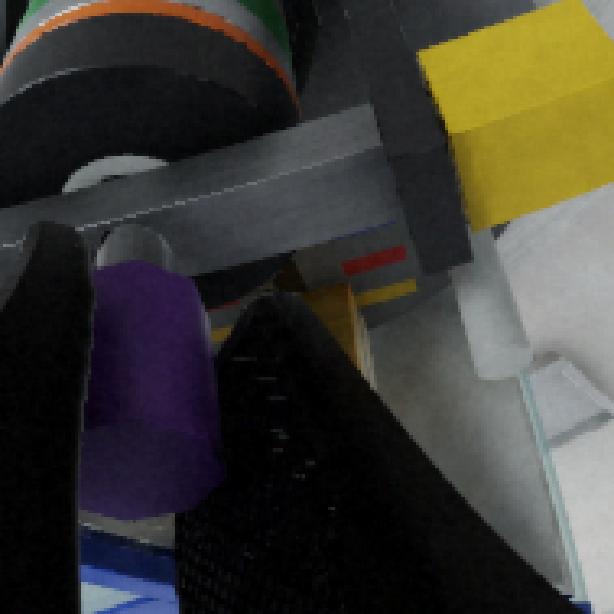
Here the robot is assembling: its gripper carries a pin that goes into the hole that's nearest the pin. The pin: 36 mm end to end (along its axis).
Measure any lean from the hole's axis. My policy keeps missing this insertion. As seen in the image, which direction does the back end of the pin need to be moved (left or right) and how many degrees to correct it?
Left, 3.9 degrees
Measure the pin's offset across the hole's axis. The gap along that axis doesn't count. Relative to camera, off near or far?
Near
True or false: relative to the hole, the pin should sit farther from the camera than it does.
True
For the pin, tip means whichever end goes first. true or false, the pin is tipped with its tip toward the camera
false
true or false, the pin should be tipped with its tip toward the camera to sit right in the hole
true
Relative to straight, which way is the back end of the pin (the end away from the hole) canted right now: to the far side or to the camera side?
Camera side
